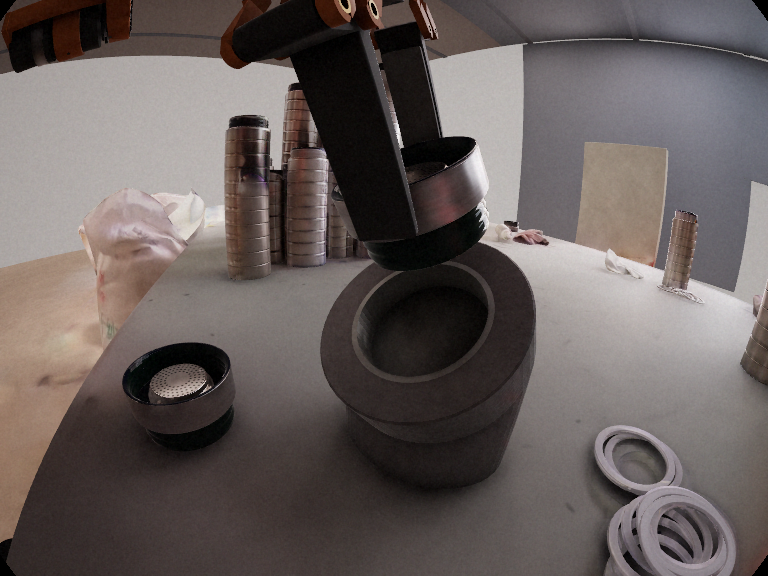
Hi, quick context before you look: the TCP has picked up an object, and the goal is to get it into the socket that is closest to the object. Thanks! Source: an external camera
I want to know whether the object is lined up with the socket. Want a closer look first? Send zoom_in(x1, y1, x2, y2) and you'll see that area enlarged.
zoom_in(280, 140, 640, 500)
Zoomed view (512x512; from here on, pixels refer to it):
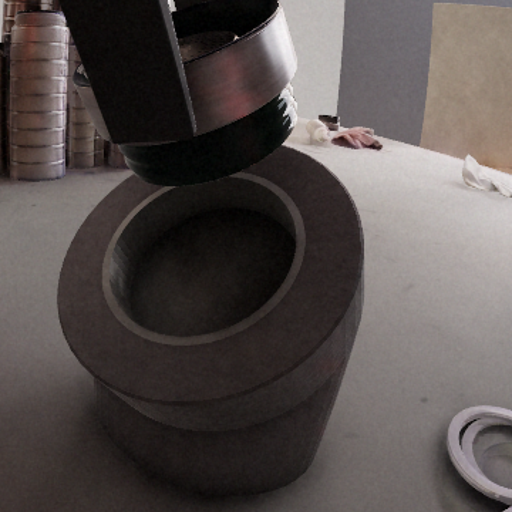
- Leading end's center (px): (211, 133)
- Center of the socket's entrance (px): (198, 247)
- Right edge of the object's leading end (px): (290, 102)
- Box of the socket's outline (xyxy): [109, 176, 295, 336]
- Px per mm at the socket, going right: 3.2
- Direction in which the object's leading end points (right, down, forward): [0.37, 0.76, 0.54]
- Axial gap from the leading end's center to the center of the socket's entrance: 15.1 mm
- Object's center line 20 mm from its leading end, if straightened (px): (192, 85)

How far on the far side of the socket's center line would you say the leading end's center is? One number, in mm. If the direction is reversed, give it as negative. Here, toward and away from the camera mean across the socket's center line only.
31.5

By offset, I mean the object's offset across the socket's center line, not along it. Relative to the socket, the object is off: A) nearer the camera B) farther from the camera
B

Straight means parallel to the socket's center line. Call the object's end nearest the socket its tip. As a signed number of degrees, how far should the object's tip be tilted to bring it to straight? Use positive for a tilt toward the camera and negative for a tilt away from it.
-10°
